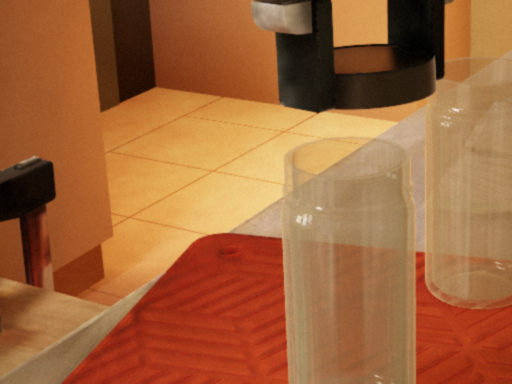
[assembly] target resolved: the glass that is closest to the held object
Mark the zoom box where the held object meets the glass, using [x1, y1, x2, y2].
[210, 0, 500, 290]
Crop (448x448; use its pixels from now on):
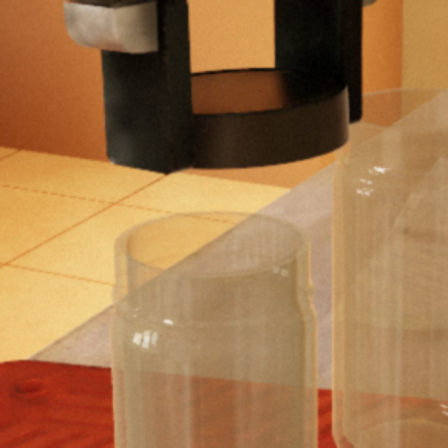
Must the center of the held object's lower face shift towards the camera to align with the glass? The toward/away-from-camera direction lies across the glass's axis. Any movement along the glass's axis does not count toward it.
yes
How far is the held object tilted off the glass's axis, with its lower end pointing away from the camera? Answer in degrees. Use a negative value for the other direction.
-4
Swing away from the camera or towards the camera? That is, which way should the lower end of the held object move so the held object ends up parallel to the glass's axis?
away
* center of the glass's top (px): (211, 242)
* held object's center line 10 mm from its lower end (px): (235, 99)
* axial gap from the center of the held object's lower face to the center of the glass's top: 21.4 mm
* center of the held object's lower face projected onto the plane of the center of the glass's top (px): (239, 231)
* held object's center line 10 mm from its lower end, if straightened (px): (236, 100)
